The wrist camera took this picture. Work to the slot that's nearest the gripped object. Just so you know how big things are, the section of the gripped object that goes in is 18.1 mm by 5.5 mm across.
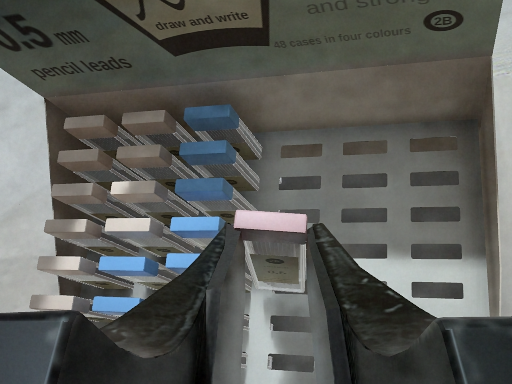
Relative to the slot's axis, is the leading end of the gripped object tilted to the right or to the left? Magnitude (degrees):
left, 13°
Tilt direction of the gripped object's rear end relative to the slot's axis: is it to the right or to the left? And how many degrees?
right, 13°
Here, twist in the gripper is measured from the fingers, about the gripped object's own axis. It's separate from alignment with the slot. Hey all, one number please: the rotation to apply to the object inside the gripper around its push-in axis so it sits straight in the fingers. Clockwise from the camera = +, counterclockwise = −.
-6°
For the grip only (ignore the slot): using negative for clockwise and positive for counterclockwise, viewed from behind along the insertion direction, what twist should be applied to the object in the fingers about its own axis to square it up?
6°
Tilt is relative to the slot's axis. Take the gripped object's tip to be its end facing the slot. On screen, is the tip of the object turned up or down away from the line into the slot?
down
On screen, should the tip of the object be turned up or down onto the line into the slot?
up
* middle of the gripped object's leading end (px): (280, 284)
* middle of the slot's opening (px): (294, 286)
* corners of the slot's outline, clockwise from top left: (272, 278), (317, 279), (316, 295), (271, 293)
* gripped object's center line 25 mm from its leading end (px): (277, 267)
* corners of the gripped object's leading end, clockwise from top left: (256, 275), (305, 279), (304, 293), (255, 289)
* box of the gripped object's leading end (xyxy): [255, 275, 305, 293]
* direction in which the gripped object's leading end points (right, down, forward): [0.07, 0.37, 0.93]
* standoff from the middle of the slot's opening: 9.4 mm
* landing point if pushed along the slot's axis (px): (286, 288)
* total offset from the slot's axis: 3.1 mm
